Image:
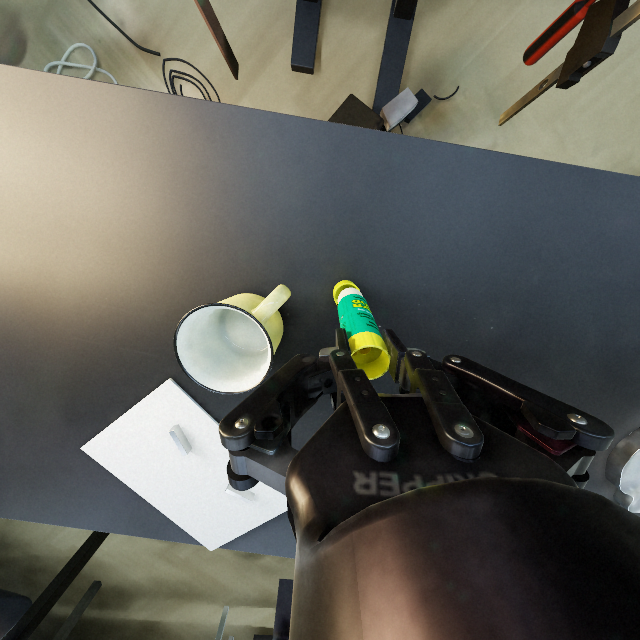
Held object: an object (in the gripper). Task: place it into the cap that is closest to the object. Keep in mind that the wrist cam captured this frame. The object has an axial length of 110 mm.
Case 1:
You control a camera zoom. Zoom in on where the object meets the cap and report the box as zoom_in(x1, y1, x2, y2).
zoom_in(300, 270, 400, 370)
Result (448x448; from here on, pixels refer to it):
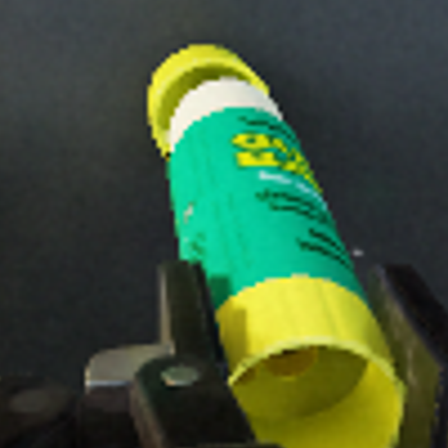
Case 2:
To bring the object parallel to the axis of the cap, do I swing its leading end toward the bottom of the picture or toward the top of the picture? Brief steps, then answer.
Leading end at (223, 126)
50 mm back along its center line: (251, 224)
If it were straight, that would be at (248, 174)
The difference has a component of 51.5 px toward the bottom of the picture
At about 4.88 px/mm, that's 51.5 / 4.88 = 10.6 mm
Its tail end leans asin(10.6 / 50) = 12° that way, so its leading end points toward the top of the picture
Final answer: Down
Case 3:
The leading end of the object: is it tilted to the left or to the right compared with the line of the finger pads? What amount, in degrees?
0°
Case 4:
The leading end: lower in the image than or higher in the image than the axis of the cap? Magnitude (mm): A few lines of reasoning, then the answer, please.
Leading end at (223, 126), cap at (211, 118)
Gap along the axis ≈ 10.4 mm
Pushed straight in, it lands at (219, 118)
Its miss has a component of 0.0 px toward the bottom of the picture
Scale that way ≈ 3.9 px/mm
Offset = 0.0 / 3.9 = 0.0 mm
Final answer: 0.0 mm
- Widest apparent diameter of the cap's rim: 110 px
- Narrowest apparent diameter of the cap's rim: 105 px
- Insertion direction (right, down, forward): [0.03, -0.28, 0.96]
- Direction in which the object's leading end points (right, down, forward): [0.00, -0.48, 0.88]
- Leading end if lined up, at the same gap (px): (215, 126)
